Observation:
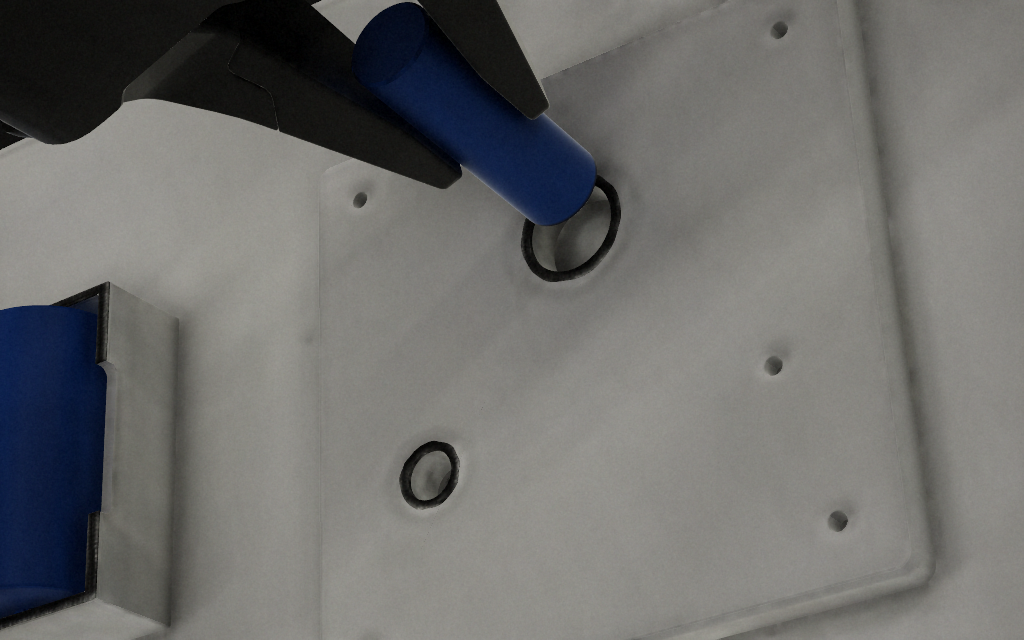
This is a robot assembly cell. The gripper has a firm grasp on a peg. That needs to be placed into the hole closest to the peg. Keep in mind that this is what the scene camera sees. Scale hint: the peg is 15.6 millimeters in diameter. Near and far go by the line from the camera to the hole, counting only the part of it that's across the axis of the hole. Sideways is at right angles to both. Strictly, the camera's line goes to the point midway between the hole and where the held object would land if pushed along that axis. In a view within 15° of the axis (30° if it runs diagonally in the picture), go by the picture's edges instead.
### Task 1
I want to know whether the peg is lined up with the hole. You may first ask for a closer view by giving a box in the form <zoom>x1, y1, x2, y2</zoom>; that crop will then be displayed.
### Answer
<zoom>390, 30, 710, 350</zoom>
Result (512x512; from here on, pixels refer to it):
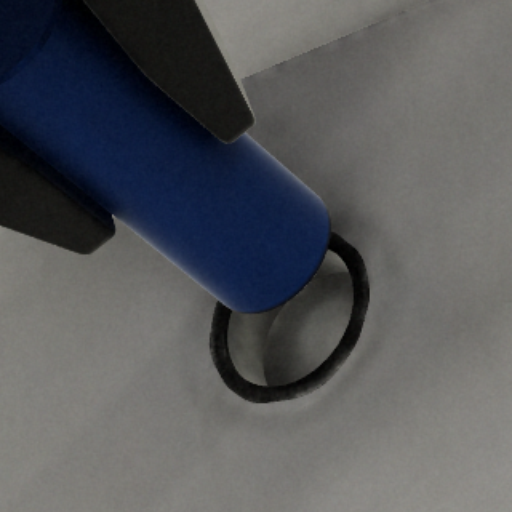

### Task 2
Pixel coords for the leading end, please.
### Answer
[273, 252]

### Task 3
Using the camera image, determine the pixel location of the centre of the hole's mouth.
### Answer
[287, 314]

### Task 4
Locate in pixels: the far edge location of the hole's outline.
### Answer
[242, 281]

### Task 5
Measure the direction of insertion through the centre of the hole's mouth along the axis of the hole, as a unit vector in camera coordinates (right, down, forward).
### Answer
[0.57, 0.36, 0.74]

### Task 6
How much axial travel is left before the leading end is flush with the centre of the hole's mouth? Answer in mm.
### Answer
4.9 mm

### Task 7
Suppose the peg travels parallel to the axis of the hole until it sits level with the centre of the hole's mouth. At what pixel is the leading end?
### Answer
[298, 270]

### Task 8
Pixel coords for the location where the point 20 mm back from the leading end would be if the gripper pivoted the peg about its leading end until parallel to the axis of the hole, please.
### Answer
[168, 175]

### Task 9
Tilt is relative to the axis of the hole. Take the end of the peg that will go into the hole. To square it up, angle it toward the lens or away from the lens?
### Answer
Away from the lens

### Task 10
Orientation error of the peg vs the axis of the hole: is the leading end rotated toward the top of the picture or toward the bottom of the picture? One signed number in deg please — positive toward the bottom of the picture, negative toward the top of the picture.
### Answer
3

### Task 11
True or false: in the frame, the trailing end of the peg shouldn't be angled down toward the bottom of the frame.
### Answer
False

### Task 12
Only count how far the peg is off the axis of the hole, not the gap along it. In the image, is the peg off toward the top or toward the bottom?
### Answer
Top

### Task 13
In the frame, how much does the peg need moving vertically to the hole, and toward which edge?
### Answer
4.6 mm, toward the bottom edge
